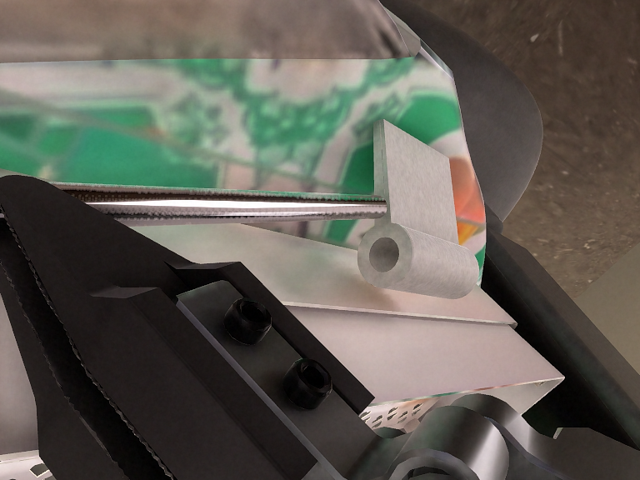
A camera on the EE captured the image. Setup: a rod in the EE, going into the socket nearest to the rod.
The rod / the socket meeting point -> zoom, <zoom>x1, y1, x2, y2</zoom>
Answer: <zoom>280, 140, 460, 320</zoom>
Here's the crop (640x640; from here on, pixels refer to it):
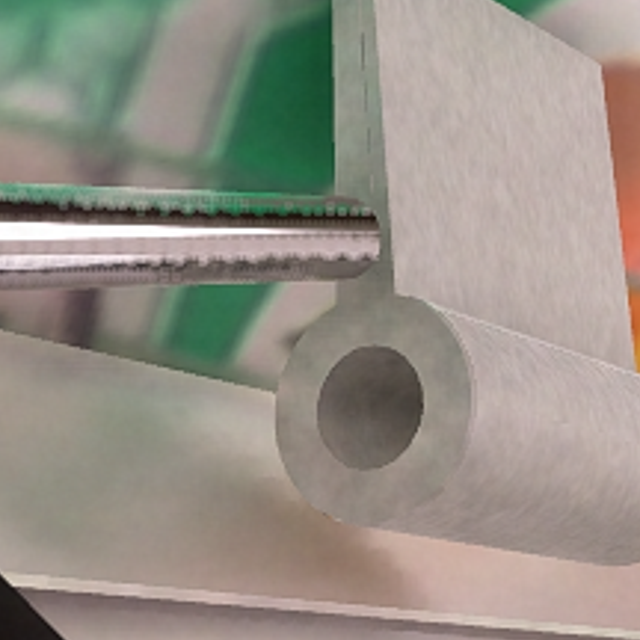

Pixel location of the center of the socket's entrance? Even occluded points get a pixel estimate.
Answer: [369, 407]

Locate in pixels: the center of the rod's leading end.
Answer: [343, 238]

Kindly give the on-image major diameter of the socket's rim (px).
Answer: 126

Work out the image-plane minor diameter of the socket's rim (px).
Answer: 104

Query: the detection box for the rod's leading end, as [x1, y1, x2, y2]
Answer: [308, 197, 380, 279]

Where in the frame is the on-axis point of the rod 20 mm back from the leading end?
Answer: [223, 237]

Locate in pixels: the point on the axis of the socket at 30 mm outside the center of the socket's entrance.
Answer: [158, 354]

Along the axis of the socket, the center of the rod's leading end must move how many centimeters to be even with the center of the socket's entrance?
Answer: 0.36 cm

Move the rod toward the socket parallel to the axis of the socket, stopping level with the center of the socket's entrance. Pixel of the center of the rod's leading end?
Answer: [365, 246]

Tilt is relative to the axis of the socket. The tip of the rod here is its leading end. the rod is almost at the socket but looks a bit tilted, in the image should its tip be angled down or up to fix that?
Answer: its tip should be angled down.

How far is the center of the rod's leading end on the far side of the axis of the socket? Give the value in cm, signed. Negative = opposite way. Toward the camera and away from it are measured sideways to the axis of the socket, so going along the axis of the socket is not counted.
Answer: 0.57

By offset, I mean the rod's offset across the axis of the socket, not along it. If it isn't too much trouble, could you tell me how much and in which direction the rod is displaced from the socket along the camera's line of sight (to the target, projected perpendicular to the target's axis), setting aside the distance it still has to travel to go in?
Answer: 5.7 mm away from the camera

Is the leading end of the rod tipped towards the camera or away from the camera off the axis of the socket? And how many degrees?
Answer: 8° away

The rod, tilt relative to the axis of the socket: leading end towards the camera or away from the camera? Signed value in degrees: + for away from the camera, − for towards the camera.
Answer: 8

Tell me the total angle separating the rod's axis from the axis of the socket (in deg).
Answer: 13
